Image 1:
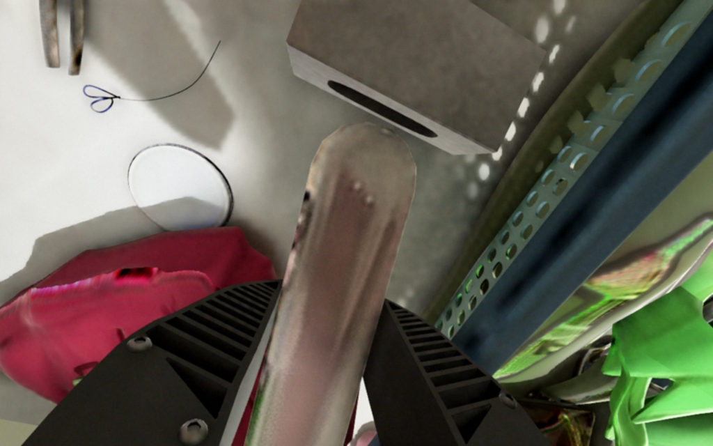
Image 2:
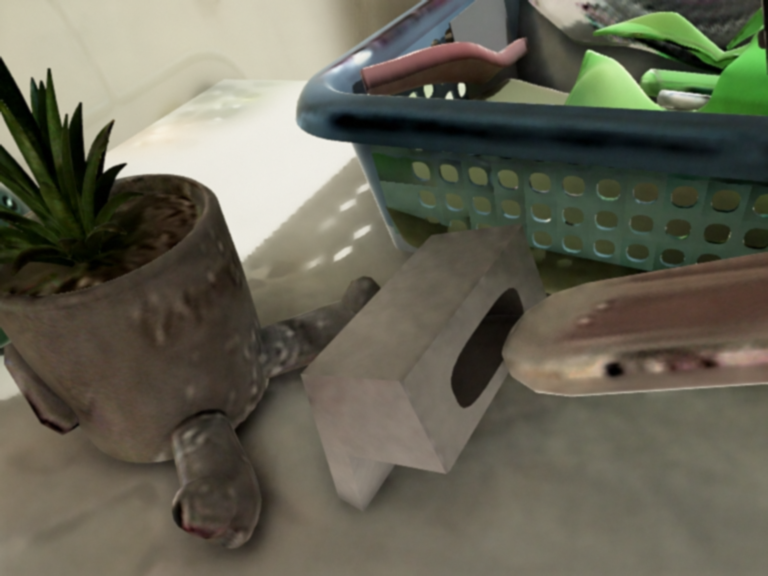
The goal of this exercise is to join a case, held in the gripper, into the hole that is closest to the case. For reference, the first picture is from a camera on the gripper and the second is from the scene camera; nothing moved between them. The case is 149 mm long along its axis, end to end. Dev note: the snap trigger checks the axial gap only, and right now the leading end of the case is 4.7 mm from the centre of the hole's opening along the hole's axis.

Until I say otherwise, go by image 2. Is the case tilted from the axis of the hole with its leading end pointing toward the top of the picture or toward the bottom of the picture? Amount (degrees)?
down, 7.3°
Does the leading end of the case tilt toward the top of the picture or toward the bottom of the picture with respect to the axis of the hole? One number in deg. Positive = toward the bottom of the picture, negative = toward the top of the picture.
7.3
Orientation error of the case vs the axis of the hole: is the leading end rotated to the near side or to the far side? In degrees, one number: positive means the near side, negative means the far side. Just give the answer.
5.3
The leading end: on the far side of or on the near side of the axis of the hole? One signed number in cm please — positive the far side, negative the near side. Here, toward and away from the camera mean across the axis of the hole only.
0.01
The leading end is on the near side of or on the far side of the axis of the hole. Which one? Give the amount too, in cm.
far side, 0.01 cm
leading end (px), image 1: [377, 126]
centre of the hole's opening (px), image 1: [383, 111]
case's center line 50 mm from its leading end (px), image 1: [337, 278]
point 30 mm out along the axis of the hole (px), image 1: [344, 201]
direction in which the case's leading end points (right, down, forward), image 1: [0.25, -0.96, -0.12]
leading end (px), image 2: [508, 343]
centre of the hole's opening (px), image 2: [490, 343]
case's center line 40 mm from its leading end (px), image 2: [703, 319]
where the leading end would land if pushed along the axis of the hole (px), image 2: [490, 343]
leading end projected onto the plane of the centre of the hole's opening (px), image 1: [384, 111]
